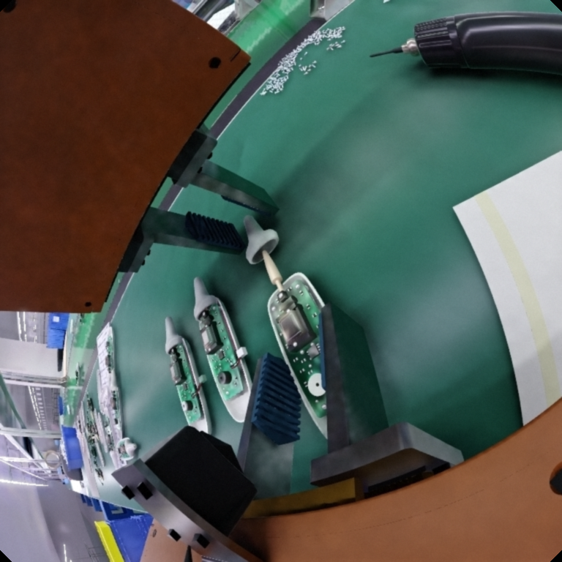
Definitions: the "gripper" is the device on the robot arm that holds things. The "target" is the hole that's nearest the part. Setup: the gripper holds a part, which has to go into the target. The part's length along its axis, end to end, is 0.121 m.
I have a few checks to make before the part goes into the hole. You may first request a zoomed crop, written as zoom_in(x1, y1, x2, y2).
zoom_in(210, 200, 310, 300)
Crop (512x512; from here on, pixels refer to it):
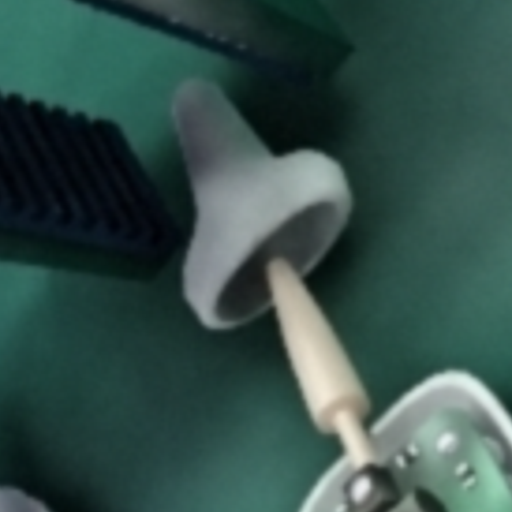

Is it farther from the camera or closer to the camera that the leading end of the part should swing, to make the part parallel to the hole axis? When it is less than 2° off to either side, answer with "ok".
closer

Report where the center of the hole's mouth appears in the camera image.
(276,262)

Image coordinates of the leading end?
(276,266)

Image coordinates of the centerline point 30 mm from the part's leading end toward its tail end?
(360,451)

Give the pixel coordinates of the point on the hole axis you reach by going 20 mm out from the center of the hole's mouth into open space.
(336,384)

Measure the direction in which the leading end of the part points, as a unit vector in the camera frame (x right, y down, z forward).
[-0.34, -0.74, 0.58]

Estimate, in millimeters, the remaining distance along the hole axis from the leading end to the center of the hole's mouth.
1.4 mm

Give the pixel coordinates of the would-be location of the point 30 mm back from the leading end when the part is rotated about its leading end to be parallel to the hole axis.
(371,457)

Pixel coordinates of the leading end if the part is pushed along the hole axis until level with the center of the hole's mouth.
(272,258)

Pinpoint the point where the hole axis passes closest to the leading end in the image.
(279,270)
